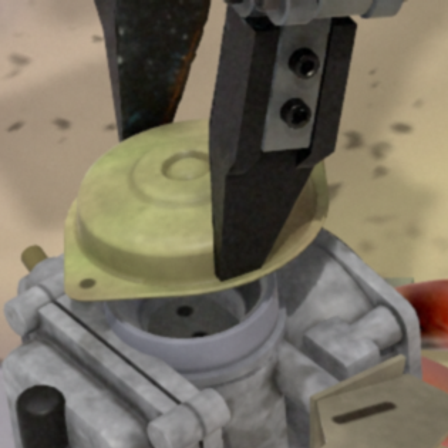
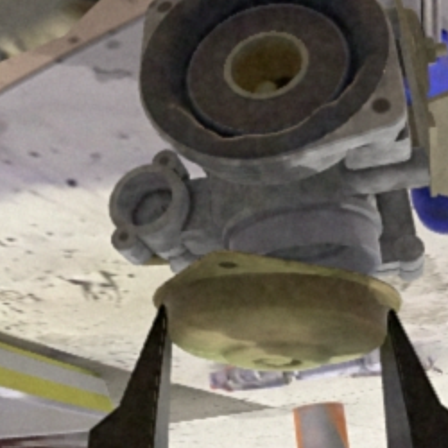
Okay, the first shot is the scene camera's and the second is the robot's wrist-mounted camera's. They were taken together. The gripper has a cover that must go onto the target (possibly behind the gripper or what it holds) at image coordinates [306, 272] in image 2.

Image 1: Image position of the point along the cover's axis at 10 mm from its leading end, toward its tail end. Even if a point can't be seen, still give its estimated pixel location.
(188, 173)
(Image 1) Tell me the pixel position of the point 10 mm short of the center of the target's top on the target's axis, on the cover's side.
(185, 245)
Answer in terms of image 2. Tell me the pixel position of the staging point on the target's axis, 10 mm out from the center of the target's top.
(311, 314)
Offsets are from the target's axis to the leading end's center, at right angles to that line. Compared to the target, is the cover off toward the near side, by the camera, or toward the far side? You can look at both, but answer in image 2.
Toward the near side, 6.5 mm.
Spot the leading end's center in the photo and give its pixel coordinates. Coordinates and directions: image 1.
(196, 215)
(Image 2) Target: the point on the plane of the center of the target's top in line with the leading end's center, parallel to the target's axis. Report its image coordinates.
(273, 264)
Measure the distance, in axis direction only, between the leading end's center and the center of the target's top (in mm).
9.5 mm
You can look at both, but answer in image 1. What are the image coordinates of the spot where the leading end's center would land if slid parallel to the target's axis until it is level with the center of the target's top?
(199, 252)
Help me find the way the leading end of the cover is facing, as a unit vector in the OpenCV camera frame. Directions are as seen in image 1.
[0.16, 0.80, 0.58]
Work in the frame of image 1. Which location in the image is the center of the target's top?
(189, 284)
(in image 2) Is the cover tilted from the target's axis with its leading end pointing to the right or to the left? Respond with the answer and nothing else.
right
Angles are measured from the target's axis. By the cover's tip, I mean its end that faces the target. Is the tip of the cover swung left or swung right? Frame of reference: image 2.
It's swung right.
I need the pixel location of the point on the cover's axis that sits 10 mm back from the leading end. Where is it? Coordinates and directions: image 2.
(277, 352)
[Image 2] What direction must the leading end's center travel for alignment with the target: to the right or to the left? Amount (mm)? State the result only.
right, 7.2 mm
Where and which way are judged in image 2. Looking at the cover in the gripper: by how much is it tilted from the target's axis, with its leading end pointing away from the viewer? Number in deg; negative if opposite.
-1
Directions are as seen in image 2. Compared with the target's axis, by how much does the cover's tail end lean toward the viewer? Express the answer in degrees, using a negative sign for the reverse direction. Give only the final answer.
-1
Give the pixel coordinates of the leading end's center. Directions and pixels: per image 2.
(277, 306)
